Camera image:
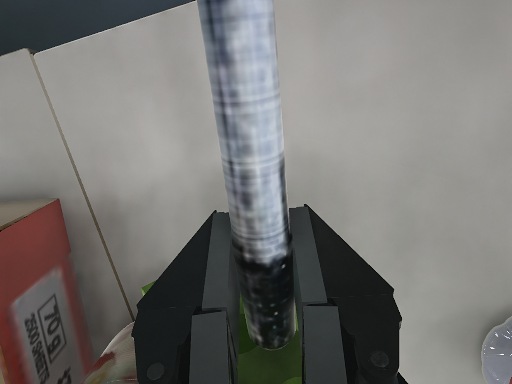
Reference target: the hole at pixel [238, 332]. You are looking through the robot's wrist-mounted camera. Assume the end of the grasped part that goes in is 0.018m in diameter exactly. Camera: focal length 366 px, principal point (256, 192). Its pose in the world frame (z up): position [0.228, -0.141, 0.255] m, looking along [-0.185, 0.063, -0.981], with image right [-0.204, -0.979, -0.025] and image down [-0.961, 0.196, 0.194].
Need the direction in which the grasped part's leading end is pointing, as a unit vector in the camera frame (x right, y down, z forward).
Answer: [0.10, 0.89, 0.44]
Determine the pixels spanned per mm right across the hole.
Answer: 2.7
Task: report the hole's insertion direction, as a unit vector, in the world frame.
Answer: [-0.95, 0.10, -0.28]
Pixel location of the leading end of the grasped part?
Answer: (272, 335)
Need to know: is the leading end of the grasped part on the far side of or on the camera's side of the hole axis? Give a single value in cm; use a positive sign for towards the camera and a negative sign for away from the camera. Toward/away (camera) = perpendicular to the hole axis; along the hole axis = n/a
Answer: 0.60
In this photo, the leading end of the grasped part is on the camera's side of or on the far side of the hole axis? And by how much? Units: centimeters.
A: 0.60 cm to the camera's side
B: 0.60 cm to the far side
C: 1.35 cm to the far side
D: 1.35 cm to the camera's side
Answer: A
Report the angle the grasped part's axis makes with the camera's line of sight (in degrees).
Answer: 42.7 degrees
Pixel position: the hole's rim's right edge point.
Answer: (263, 328)
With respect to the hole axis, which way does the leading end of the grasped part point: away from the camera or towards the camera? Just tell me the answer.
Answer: towards
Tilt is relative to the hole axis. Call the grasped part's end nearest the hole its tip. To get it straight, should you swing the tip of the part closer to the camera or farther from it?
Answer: farther
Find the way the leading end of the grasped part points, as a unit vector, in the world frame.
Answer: [-0.96, 0.10, -0.26]
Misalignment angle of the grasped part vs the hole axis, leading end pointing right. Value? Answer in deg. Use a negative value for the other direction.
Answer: -0.6
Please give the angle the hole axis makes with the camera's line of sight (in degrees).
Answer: 42.2 degrees
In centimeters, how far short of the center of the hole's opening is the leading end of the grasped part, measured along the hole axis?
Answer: 0.25 cm
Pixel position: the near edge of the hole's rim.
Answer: (240, 354)
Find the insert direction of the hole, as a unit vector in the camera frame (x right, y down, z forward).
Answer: [0.11, 0.88, 0.46]
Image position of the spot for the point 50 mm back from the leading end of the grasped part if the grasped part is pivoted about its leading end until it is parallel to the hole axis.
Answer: (258, 216)
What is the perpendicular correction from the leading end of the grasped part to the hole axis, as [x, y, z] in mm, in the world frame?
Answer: [2.6, 12.6, -4.3]
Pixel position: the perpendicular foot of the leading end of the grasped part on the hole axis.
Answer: (237, 328)
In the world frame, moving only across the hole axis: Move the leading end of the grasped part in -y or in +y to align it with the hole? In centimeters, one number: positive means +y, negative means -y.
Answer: 1.26
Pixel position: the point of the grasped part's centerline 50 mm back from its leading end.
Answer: (259, 213)
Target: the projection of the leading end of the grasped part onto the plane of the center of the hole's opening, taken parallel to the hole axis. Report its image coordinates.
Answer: (273, 340)
